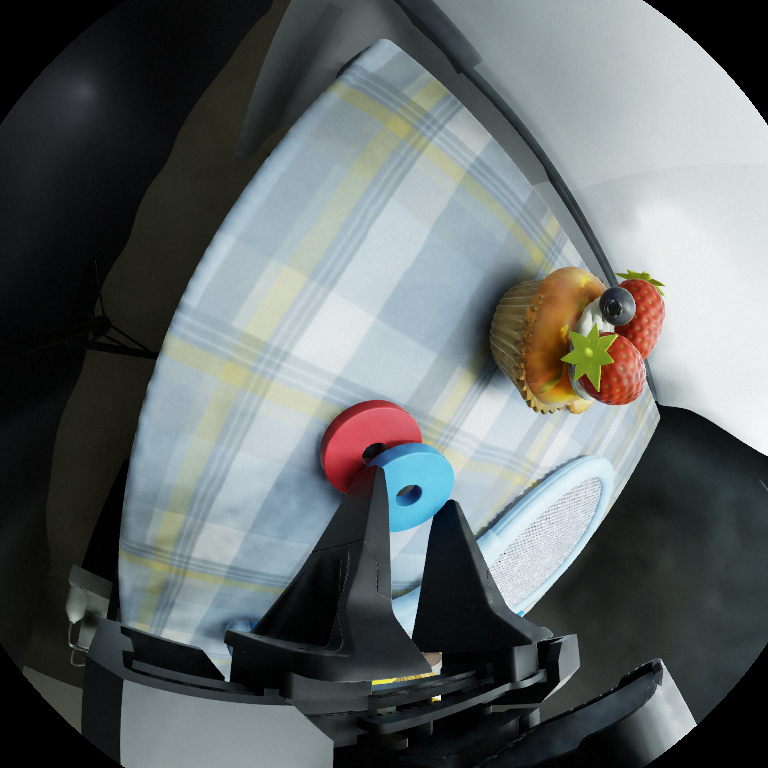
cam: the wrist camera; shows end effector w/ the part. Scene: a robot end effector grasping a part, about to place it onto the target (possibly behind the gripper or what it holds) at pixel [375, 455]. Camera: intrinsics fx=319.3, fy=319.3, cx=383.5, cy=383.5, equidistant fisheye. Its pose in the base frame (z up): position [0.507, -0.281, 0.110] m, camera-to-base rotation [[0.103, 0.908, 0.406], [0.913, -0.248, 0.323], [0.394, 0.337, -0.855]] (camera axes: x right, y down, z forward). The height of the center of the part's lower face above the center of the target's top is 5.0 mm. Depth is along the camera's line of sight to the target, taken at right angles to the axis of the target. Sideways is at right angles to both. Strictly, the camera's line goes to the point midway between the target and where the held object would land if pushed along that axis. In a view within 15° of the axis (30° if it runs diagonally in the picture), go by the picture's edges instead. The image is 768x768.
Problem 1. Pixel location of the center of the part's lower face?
(401, 485)

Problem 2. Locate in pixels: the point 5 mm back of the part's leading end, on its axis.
(406, 492)

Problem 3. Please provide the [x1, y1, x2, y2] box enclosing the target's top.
[323, 407, 422, 497]

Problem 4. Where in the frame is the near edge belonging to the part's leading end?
(378, 453)

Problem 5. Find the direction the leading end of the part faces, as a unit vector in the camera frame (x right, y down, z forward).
[-0.34, -0.36, 0.87]

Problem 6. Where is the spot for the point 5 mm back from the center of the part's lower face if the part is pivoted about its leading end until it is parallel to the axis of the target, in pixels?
(407, 491)

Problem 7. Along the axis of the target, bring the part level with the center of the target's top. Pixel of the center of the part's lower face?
(397, 478)

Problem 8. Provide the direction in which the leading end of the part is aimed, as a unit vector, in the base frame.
[-0.01, 0.06, -1.00]

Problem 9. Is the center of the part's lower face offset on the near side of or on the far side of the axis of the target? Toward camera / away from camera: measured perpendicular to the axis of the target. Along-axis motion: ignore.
Far side

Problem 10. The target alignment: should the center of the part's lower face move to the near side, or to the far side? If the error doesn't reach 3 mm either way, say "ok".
Near side

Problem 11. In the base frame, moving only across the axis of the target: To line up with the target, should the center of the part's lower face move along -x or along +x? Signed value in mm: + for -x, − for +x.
16

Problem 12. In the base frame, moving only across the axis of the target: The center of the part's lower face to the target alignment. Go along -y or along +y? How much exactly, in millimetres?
8 mm -y

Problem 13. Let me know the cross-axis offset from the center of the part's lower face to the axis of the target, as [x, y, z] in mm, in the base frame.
[-16.3, -8.2, 0.0]

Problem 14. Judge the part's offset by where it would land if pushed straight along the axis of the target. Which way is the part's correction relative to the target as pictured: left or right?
Left

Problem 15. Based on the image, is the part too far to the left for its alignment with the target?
No
